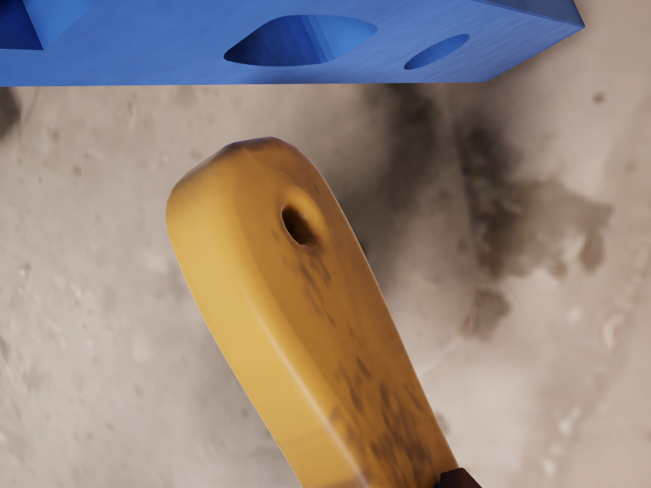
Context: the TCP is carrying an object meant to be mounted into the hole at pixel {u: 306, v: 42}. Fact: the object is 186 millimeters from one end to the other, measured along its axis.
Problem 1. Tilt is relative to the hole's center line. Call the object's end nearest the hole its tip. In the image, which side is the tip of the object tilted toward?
Left
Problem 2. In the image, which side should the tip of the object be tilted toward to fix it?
Right
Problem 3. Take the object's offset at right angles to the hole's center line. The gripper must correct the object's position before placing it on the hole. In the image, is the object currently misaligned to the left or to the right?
To the left
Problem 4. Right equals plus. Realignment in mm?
21 mm
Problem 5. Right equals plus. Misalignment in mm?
-21 mm
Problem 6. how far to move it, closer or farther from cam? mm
farther, 6 mm
